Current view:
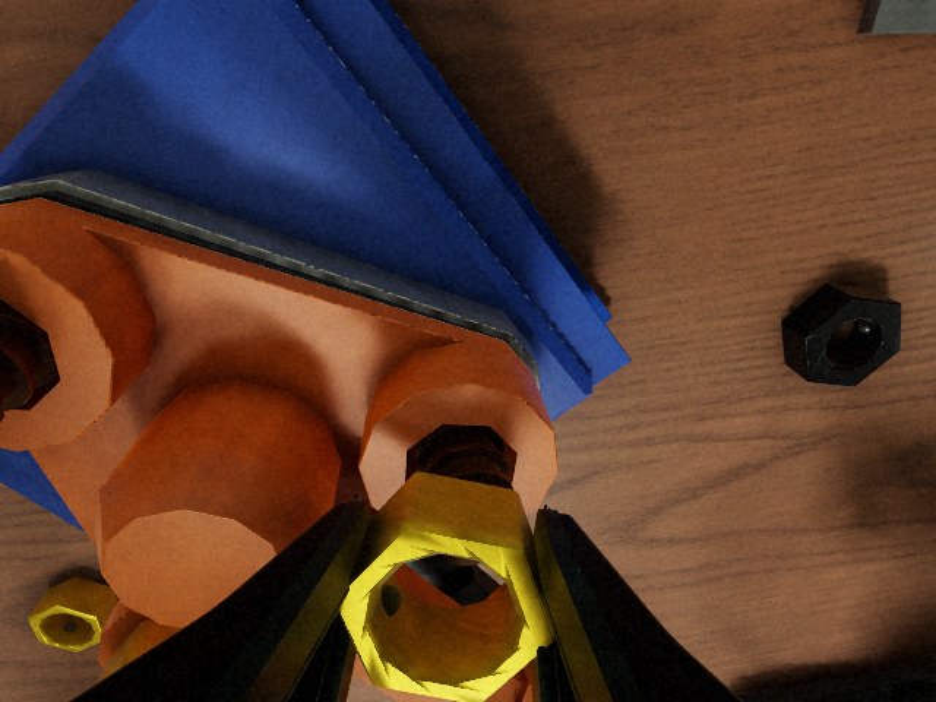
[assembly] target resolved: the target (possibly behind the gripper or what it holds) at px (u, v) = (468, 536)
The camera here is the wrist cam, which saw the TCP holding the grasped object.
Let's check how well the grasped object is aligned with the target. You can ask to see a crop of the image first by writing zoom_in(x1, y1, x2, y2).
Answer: zoom_in(240, 372, 570, 702)
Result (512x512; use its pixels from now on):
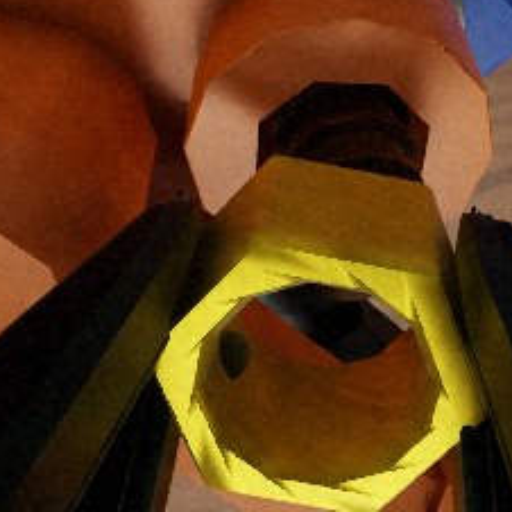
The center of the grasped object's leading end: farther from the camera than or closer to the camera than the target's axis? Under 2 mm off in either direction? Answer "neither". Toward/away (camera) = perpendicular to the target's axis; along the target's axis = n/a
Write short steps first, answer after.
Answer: Leading end at (326,281), target at (354,255)
Gap along the axis ≈ 4.7 mm
Pushed straight on, it lands at (323,249)
Its miss has a component of 9.3 px closer to the camera
Scale that way ≈ 6.08 px/mm
Offset = 9.3 / 6.08 = 1.5 mm
So: neither
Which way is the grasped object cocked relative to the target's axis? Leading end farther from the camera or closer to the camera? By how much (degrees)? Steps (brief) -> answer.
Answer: If it were straight, the grasped object would be seen about 48° from end-on
It's seen about 36° from end-on
Its back end leans 48 - 36 = 12° closer to the camera, so its leading end points farther from the camera
So: Farther, 12°
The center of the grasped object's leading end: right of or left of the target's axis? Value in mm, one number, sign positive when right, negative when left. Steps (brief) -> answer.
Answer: Leading end at (326,281), target at (354,255)
Gap along the axis ≈ 4.7 mm
Pushed straight on, it lands at (323,249)
Its miss has a component of 29.8 px left
Scale that way ≈ 8.38 px/mm
Offset = 29.8 / 8.38 = 3.6 mm
So: -3.6
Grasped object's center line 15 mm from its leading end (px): (317,379)
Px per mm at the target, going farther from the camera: 6.0
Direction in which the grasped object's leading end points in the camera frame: [0.02, -0.27, 0.96]
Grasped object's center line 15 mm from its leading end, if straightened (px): (334,402)
